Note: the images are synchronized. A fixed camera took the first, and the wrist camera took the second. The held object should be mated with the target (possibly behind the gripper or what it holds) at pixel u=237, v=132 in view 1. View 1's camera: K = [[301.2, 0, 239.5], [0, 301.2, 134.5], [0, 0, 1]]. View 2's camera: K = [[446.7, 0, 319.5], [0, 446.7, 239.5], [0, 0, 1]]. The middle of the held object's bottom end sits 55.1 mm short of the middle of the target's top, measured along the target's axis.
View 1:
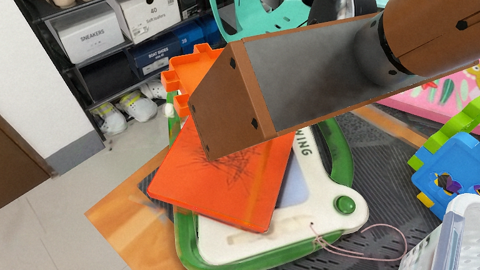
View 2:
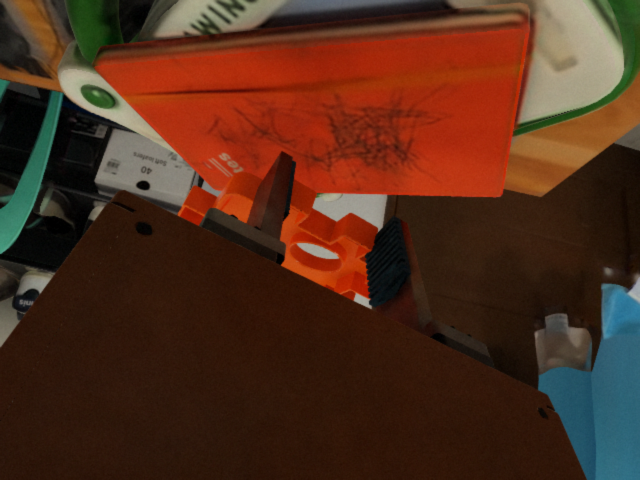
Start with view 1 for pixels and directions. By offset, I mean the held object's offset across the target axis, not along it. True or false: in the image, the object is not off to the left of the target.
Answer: False
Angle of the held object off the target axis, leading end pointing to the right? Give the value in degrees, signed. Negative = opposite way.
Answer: -10
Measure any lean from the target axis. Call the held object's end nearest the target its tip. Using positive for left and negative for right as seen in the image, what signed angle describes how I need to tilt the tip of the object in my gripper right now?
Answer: -10°
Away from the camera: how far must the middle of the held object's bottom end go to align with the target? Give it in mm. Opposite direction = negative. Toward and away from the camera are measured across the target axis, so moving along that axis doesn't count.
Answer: -21.9
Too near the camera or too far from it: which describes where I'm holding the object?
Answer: Too far from it.
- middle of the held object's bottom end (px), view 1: [220, 88]
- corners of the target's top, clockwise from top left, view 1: [217, 65], [308, 87], [268, 231], [146, 190]
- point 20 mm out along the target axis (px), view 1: [237, 122]
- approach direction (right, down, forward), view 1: [-0.01, 0.59, 0.81]
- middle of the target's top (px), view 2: [315, 137]
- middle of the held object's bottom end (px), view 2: [288, 240]
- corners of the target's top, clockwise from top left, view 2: [87, 63], [532, 23], [500, 198], [212, 191]
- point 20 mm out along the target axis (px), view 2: [308, 167]
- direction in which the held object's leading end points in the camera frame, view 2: [0.28, -0.84, 0.47]
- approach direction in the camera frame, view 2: [0.17, -0.92, 0.36]
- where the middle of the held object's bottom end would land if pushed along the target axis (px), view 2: [305, 161]
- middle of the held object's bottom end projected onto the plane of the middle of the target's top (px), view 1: [222, 119]
